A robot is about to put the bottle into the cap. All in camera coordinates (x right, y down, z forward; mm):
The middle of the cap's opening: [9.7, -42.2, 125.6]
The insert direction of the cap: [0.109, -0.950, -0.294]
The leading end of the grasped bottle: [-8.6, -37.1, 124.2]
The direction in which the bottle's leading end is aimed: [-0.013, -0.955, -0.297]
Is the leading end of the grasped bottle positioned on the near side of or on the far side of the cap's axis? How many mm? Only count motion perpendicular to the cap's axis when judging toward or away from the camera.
2.9 mm to the near side
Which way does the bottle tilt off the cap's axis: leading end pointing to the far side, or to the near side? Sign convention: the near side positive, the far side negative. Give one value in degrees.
0
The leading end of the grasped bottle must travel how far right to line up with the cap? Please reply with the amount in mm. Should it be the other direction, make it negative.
17.6
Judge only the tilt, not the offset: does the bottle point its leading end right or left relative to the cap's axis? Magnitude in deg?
7° left
